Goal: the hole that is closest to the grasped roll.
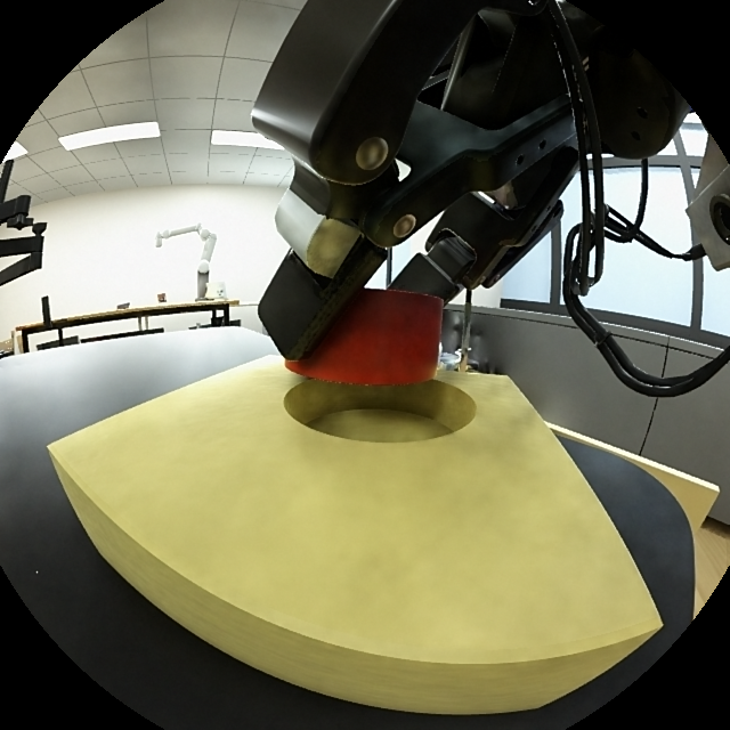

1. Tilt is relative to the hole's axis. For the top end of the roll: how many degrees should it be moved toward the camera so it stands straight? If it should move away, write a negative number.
+3°

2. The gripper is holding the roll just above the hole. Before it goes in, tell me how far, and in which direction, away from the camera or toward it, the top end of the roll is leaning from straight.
3 degrees, away from the camera

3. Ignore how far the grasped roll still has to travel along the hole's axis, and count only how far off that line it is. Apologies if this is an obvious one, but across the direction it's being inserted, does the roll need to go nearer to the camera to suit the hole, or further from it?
nearer

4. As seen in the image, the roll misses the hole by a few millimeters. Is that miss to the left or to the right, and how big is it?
To the left, 6 mm

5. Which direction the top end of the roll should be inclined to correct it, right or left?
It should be inclined to the left.
